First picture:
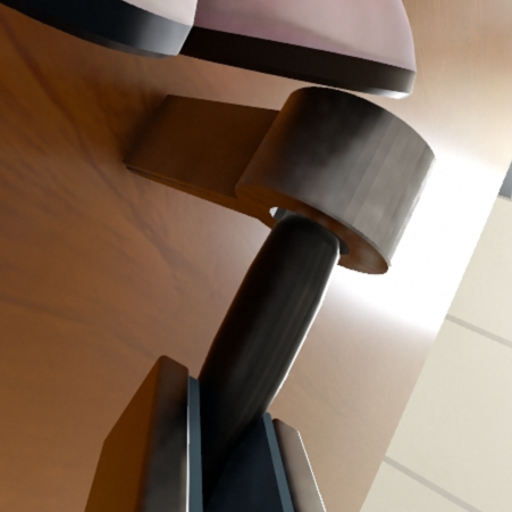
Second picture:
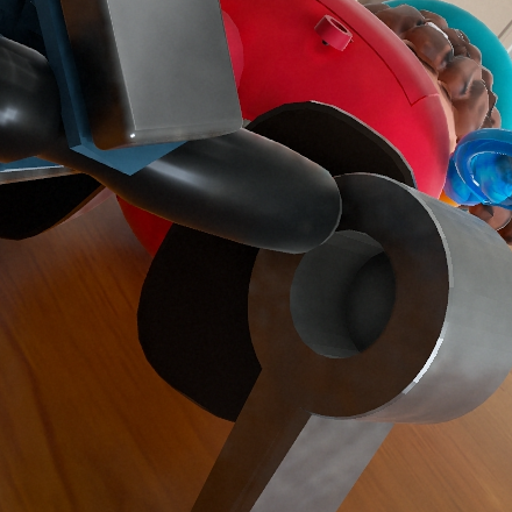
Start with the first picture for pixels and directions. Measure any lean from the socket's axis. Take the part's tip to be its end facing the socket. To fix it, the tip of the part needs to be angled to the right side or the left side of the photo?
It needs to be angled to the right side.
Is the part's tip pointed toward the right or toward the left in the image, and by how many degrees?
Toward the left, 2°
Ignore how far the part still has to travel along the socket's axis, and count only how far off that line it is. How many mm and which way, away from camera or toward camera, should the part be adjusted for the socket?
13.7 mm away from the camera.
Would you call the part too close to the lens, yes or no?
Yes
